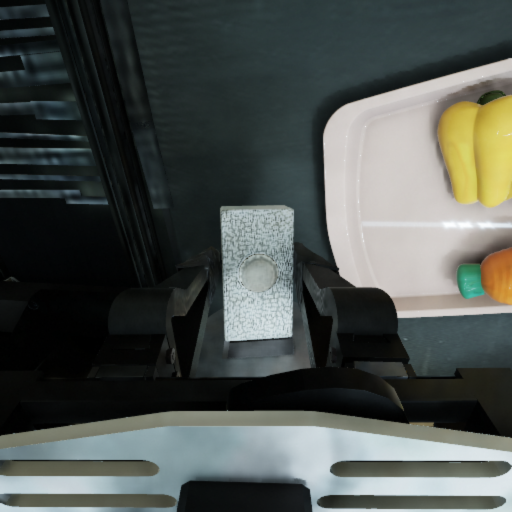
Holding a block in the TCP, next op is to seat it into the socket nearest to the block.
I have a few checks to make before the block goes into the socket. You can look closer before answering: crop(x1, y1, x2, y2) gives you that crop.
crop(120, 150, 350, 380)
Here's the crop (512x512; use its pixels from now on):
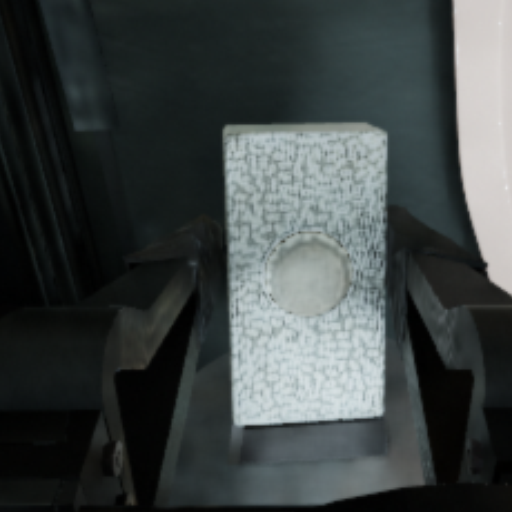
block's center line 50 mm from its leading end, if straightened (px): (278, 230)
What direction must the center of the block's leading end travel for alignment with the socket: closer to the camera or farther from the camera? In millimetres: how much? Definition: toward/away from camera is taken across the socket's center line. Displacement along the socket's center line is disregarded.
0 mm
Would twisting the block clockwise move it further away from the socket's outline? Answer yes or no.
No
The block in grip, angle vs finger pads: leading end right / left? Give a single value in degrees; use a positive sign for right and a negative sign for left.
0
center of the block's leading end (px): (304, 403)
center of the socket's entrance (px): (307, 424)
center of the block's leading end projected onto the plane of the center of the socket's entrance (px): (307, 425)
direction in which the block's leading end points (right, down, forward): [0.01, 0.97, 0.23]
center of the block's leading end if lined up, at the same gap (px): (304, 401)
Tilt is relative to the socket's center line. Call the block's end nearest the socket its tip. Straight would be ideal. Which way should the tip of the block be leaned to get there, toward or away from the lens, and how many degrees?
Away from the lens, 15°
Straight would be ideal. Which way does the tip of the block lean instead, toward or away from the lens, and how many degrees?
Toward the lens, 15°
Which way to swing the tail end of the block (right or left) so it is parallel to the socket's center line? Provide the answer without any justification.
left
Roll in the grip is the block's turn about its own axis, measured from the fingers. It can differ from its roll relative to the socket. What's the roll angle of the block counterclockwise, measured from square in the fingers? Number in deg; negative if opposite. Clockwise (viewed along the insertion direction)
8
